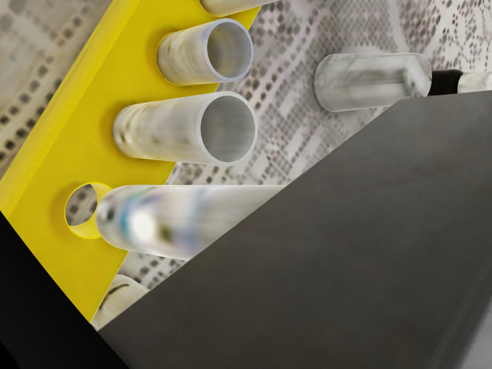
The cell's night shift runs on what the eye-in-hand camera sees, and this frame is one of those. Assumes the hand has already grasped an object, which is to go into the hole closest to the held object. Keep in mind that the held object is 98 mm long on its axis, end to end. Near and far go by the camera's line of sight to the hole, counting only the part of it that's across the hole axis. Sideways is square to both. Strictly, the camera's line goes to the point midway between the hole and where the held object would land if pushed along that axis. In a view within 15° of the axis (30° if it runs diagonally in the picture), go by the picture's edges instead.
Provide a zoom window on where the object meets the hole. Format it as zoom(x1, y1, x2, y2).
zoom(0, 60, 280, 340)
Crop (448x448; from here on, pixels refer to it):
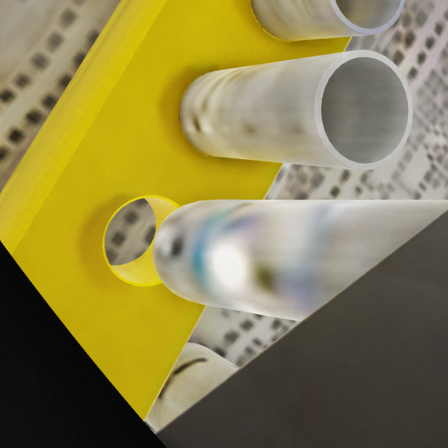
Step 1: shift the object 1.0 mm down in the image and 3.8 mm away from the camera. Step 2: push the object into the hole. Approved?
No. Swing the object's rear end 10.1° down in the image and 7.3° towards the camera, pivoting on its leading end. Then make that move, and slide it straight in.
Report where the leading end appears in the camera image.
[184, 249]
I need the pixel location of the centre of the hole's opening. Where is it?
[149, 241]
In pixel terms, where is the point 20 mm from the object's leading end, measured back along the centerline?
[266, 256]
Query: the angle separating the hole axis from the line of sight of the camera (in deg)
22.7
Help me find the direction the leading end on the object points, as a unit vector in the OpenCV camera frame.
[-0.75, -0.01, 0.66]
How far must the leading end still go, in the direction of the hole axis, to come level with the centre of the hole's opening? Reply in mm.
23.1 mm
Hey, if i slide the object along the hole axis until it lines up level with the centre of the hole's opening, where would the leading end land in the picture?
[133, 228]
